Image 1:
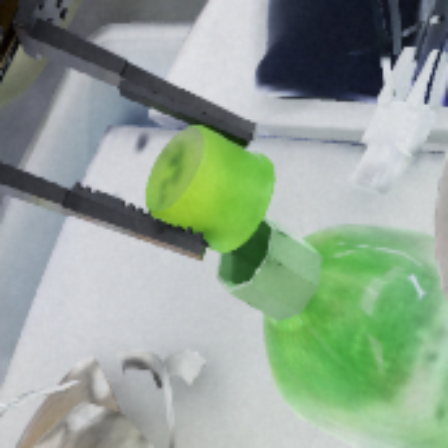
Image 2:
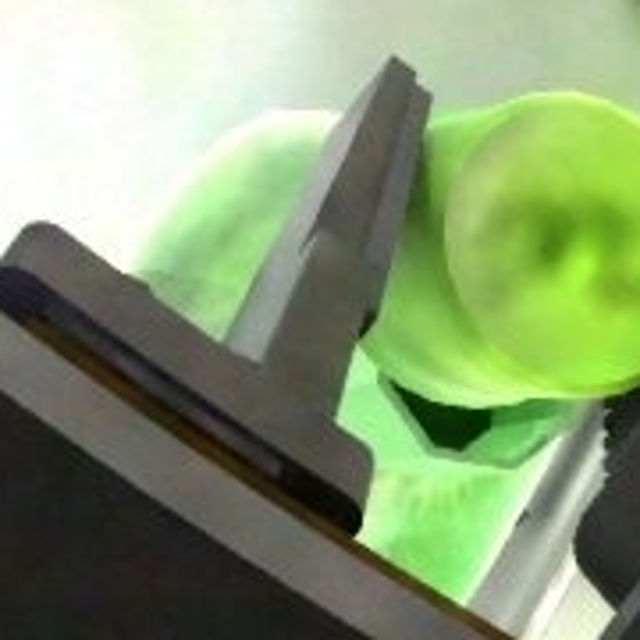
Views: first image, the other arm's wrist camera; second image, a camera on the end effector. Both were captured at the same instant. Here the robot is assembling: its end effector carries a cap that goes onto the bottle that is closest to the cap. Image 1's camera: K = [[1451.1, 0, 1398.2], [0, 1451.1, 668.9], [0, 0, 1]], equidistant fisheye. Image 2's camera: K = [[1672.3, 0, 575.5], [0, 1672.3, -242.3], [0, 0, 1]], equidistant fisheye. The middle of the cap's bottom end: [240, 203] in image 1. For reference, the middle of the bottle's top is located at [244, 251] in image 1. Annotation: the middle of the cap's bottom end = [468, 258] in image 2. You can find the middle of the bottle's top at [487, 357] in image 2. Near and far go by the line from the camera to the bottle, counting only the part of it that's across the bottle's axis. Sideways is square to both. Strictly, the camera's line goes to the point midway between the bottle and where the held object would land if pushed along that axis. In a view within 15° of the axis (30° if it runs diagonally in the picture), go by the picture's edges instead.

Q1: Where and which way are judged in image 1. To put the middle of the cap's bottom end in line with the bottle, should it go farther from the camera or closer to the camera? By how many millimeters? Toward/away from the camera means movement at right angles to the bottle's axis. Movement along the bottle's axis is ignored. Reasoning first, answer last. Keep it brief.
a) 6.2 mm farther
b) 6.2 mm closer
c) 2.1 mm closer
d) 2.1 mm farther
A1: Image 1: leading end at [240, 203], bottle at [244, 251]
Image 2: leading end at [468, 258], bottle at [487, 357]
Let g be the gap along the axis, d the offset away from image 1's camera, and s the offset downward in image 1
s ≈ -13.3 mm
In image 1 it looks 10.4 mm out along the axis: 0.8 g + 0.6 d + 0.01 s = 10.4
In image 2 it looks 1.0 mm out along the axis: 0.38 g - 0.8 d + 0.47 s = 1.0
Solving: g = 14.7 mm, d = -2.1 mm
=> d
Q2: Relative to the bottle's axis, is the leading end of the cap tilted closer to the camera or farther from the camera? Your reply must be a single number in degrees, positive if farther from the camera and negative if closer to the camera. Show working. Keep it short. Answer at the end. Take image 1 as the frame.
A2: Leading end at [240, 203]
30 mm back along its center line: [184, 168]
If it were straight, that would be at [186, 168]
The difference has a component of 0.9 px farther from the camera
At about 1.47 px/mm, that's 0.9 / 1.47 = 0.6 mm
Its rear end leans asin(0.6 / 30) = 1° that way, so its leading end points closer to the camera
=> -1
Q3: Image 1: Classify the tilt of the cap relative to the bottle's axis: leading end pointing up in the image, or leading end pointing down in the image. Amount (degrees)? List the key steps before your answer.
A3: Leading end at [240, 203]
30 mm back along its center line: [184, 168]
If it were straight, that would be at [186, 168]
The difference has a component of 1.0 px down in the image
At about 3.06 px/mm, that's 1.0 / 3.06 = 0.3 mm
Its rear end leans asin(0.3 / 30) = 1° that way, so its leading end points up in the image
=> 1° up
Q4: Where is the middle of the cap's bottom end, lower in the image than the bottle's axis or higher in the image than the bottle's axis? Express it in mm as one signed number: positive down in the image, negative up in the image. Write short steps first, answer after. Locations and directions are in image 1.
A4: Leading end at [240, 203], bottle at [244, 251]
Gap along the axis ≈ 14.7 mm
Pushed straight on, it lands at [265, 220]
Its miss has a component of 37.9 px up in the image
Scale that way ≈ 2.86 px/mm
Offset = 37.9 / 2.86 = 13.3 mm
=> -13.3
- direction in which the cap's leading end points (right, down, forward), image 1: [0.04, 0.16, 0.99]
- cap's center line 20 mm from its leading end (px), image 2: [530, 236]
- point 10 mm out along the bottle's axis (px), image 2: [516, 350]
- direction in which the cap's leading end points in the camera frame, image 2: [-0.40, 0.39, 0.83]
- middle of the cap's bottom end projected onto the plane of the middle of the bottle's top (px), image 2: [428, 275]
